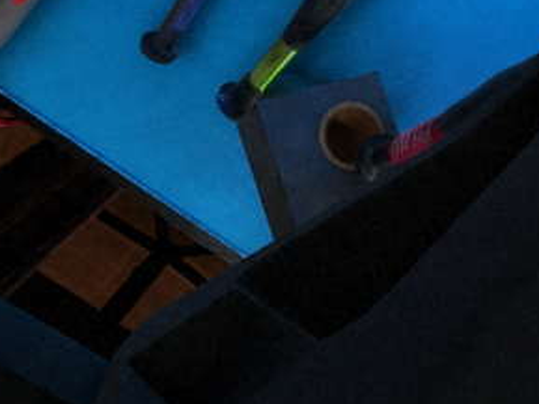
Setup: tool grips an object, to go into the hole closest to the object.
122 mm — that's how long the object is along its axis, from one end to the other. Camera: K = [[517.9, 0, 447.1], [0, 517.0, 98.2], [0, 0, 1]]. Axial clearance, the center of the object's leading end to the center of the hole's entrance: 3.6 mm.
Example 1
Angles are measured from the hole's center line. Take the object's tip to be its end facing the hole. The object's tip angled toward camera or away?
toward
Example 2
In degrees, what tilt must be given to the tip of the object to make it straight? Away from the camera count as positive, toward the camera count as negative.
+5°
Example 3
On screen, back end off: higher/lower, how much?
Higher, 2°
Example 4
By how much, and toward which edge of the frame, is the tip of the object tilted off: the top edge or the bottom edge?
2° toward the bottom edge
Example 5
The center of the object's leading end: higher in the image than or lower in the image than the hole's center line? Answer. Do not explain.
lower
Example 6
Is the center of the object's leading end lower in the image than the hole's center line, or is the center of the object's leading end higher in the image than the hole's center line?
lower
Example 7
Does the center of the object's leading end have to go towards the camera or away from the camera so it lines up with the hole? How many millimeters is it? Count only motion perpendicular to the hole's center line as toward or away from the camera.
towards, 1.8 mm
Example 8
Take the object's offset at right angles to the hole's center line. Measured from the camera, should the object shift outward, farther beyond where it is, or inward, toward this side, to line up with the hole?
Inward
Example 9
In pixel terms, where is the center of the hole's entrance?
[353, 135]
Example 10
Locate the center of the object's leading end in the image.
[376, 162]
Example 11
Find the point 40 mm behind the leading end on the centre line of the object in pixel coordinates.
[452, 128]
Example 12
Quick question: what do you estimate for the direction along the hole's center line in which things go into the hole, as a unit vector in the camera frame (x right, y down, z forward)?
[-0.47, 0.22, 0.85]
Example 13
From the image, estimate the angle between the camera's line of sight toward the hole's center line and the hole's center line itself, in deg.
21°
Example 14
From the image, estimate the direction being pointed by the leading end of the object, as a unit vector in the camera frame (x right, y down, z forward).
[-0.53, 0.29, 0.80]
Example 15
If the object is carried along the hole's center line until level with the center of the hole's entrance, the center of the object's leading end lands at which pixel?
[371, 163]
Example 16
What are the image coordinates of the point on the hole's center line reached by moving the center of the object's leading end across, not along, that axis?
[357, 133]
